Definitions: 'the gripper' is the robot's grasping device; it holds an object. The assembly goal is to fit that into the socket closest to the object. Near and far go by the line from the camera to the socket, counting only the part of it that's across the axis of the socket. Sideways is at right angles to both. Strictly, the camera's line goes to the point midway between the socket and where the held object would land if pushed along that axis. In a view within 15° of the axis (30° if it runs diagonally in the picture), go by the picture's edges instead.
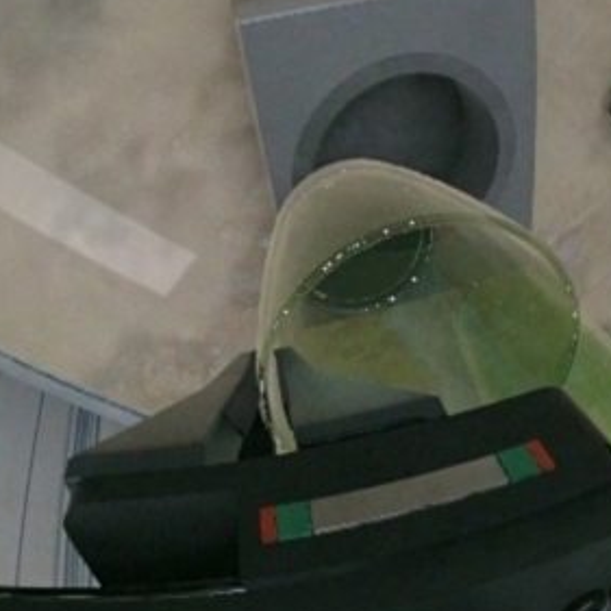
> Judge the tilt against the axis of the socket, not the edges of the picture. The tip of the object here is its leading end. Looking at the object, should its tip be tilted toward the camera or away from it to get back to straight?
toward
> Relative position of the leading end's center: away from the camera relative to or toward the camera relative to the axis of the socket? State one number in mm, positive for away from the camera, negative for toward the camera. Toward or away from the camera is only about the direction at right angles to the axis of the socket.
6
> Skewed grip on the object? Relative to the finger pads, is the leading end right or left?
Left
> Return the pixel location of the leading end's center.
(354, 238)
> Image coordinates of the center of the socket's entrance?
(410, 168)
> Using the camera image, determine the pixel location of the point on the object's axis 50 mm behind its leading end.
(389, 298)
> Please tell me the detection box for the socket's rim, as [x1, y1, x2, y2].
[312, 73, 499, 252]
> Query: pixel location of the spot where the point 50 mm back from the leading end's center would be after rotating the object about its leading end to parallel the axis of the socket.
(396, 324)
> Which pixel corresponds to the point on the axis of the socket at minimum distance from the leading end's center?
(421, 182)
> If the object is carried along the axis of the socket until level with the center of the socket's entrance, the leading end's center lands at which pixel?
(347, 222)
